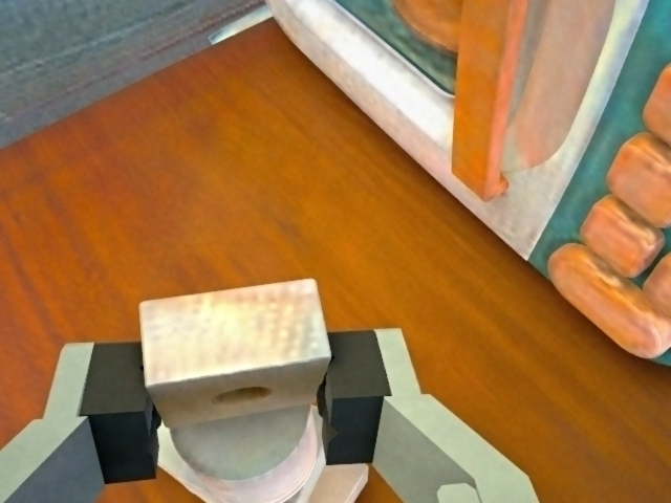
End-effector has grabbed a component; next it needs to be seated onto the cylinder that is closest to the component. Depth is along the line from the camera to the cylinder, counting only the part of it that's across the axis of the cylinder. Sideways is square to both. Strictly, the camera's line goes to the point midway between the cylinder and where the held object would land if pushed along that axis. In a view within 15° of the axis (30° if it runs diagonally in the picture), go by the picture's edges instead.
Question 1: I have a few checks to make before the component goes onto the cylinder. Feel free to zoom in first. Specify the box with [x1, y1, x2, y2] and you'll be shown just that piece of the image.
[90, 173, 420, 503]
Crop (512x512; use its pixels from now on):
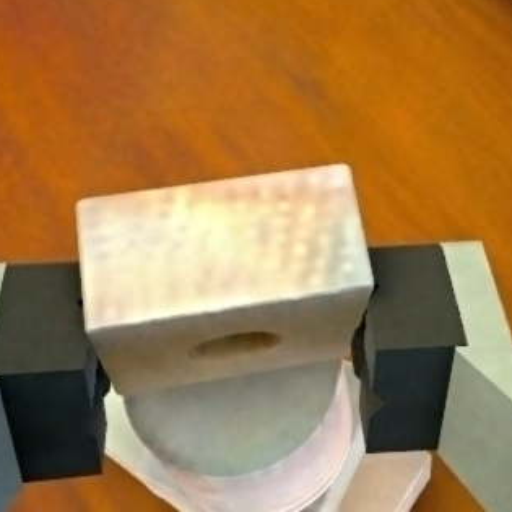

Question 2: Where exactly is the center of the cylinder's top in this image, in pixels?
(231, 364)

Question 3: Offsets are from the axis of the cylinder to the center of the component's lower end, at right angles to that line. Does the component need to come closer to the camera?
Yes.

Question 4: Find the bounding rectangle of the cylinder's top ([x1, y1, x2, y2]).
[120, 263, 341, 479]

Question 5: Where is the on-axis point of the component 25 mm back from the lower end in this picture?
(225, 254)

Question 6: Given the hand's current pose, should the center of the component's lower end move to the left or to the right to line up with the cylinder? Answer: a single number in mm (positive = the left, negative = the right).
2

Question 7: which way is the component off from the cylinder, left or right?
right

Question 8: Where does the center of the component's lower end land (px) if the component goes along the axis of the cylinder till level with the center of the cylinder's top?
(234, 335)

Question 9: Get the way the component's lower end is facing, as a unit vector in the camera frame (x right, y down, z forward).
[-0.12, 0.46, 0.88]

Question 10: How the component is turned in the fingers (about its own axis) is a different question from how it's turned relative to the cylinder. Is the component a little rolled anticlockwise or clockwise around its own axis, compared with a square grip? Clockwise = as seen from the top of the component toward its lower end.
anticlockwise

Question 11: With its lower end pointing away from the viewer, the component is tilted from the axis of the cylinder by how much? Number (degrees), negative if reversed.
7

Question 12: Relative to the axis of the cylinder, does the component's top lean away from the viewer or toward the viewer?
toward

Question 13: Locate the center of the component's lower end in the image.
(228, 321)

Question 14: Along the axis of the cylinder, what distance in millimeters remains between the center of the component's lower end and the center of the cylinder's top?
5 mm

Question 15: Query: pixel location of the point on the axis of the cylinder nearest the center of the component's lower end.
(225, 352)
